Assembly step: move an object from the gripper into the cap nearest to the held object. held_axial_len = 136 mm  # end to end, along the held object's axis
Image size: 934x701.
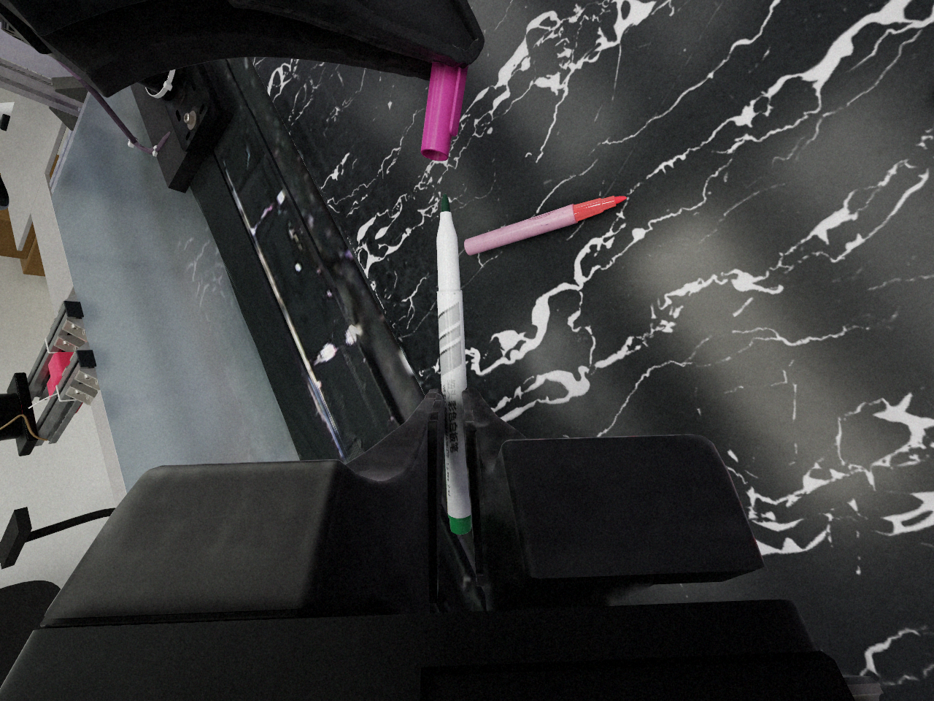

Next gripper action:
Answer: Tilt the object's rear end 11.8° to the left, pivoting on its leading end. Shift the object 6 mm to the left and 6 mm further from the camera. Then push it straight in.
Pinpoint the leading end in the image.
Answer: (444,193)
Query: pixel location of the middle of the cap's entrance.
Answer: (434,155)
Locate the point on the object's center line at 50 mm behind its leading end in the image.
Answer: (451,326)
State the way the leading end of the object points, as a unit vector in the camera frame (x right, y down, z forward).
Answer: [-0.04, -0.99, -0.13]
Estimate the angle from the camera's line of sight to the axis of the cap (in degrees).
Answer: 70.1°
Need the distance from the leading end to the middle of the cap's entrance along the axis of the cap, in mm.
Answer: 15 mm
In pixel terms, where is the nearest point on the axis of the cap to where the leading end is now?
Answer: (428,195)
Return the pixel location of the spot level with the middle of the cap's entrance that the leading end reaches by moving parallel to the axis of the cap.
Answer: (451,152)
